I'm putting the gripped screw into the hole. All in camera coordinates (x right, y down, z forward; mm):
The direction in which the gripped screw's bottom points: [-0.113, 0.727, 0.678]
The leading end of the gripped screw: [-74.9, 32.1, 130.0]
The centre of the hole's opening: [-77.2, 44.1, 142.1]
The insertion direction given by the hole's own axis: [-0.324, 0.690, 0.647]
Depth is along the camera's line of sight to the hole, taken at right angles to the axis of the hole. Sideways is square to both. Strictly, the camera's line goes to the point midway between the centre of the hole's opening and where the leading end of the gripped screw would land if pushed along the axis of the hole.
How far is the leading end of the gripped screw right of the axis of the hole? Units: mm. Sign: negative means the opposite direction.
-3.3
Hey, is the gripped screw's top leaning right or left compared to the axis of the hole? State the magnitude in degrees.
Left, 11.2°
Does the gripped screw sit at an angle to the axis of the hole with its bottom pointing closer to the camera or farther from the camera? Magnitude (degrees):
Closer, 5.3°
